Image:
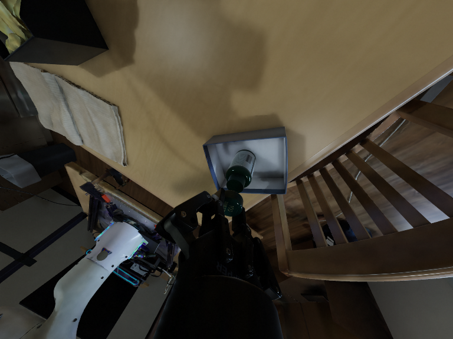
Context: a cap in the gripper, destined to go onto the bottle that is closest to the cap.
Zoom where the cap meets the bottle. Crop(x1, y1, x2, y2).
crop(180, 140, 280, 240)
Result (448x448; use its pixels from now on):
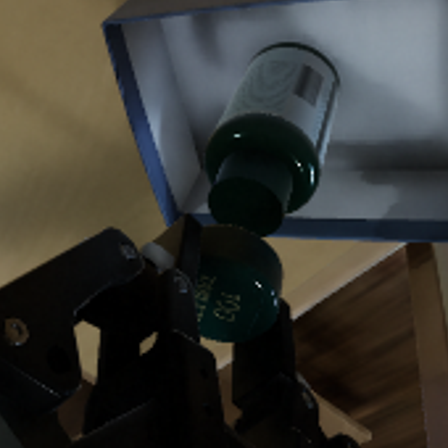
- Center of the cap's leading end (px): [228, 266]
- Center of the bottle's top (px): [244, 208]
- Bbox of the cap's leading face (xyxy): [174, 222, 283, 306]
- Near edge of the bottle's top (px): [255, 180]
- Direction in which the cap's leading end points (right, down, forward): [0.22, -0.51, 0.83]
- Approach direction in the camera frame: [0.29, -0.54, 0.79]
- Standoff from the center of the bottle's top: 30.3 mm
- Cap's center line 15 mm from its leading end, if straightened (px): [216, 298]
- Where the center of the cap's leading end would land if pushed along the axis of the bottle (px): [248, 211]
